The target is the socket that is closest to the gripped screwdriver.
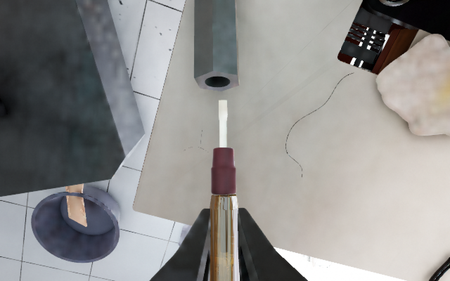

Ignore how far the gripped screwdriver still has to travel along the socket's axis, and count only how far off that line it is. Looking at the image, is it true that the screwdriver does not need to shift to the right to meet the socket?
Yes
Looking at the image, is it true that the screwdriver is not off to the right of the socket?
No
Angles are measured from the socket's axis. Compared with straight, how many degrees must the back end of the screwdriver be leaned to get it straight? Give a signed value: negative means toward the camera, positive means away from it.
-5°
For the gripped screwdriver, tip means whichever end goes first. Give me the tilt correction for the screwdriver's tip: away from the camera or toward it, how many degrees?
Away from the camera, 5°
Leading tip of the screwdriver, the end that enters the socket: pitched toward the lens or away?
Toward the lens
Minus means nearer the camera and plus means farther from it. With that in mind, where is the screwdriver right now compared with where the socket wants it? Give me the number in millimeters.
-3.2 mm
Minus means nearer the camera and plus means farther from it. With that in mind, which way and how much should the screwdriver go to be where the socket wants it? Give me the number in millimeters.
+3.2 mm
